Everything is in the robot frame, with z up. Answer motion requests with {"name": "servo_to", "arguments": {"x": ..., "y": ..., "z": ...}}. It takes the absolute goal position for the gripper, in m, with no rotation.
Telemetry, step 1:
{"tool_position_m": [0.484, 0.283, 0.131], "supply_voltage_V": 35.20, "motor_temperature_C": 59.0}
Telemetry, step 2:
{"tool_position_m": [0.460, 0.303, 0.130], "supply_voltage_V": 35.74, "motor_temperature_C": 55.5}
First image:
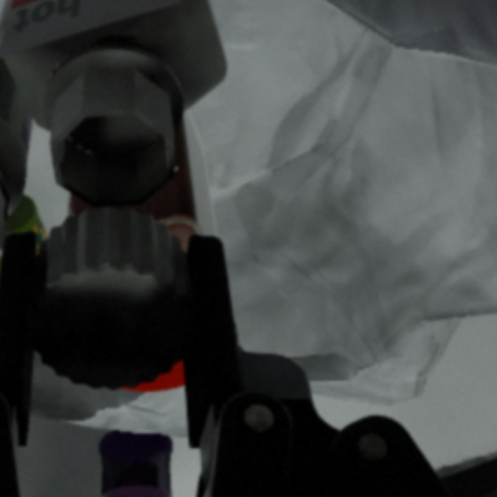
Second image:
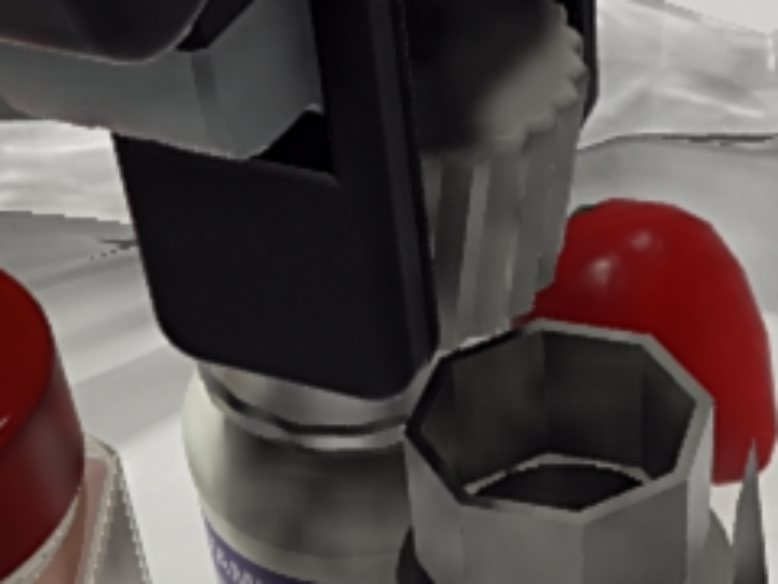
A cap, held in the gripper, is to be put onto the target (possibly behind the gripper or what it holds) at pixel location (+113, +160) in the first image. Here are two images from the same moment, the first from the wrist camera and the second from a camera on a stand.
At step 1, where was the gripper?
[0.484, 0.283, 0.131]

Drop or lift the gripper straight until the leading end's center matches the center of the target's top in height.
{"name": "servo_to", "arguments": {"x": 0.460, "y": 0.303, "z": 0.113}}

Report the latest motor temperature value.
55.5 C
